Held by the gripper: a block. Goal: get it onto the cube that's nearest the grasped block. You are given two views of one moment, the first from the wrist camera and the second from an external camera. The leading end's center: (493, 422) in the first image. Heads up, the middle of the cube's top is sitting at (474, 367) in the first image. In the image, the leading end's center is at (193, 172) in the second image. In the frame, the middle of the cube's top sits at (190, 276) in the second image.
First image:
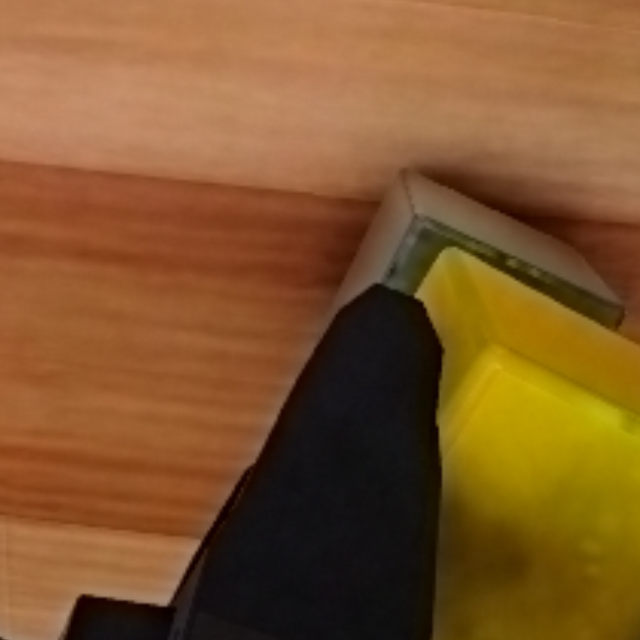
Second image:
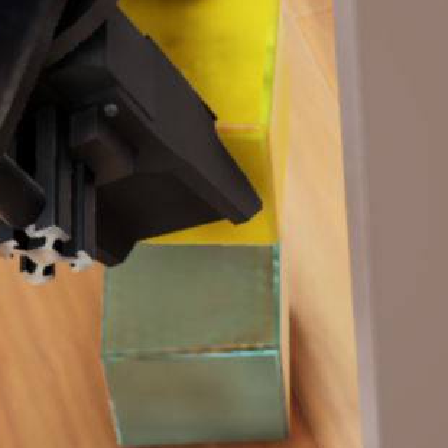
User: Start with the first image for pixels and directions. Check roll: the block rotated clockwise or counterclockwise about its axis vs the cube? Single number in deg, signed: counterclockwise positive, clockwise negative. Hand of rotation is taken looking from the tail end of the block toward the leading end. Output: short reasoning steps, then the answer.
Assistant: Across its leading end, its midline runs from (422, 530) to (568, 304)
Matched to the cube, that would run from (431, 533) to (559, 300)
So it's rolled about 4° clockwise
Answer: -4
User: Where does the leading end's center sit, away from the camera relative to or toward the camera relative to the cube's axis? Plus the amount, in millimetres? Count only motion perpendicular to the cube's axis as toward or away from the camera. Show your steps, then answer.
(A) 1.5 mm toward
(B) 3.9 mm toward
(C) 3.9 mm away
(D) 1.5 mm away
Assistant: The first image: leading end at (493, 422), cube at (474, 367)
The second image: leading end at (193, 172), cube at (190, 276)
Let g be the gap along the axis, d the offset away from the first image's camera, and s the offset to the right in the first image
s ≈ -0.2 mm
In the first image it looks 6.0 mm out along the axis: 0.4 g + 0.92 d = 6.0
In the second image it looks 16.0 mm out along the axis: 0.58 g - 0.51 d - 0.64 s = 16.0
Solving: g = 23.9 mm, d = -3.9 mm
Answer: B
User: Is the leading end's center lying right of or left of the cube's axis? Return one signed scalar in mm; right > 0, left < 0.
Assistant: -0.2
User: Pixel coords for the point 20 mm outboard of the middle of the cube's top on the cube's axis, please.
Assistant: (500, 435)
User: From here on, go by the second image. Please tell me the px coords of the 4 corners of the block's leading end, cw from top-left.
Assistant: (111, 99), (291, 101), (280, 249), (92, 246)
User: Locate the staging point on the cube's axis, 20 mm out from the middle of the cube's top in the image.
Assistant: (179, 204)
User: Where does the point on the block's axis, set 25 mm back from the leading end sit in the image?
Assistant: (179, 72)
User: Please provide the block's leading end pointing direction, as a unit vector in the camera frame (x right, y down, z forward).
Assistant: [0.08, 0.60, 0.79]
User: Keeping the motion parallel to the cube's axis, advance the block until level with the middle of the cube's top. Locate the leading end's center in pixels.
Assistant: (206, 261)
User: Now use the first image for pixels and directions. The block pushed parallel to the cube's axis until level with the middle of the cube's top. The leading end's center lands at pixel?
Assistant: (462, 340)
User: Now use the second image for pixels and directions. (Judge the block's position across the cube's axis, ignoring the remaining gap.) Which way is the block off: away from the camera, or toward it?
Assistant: away
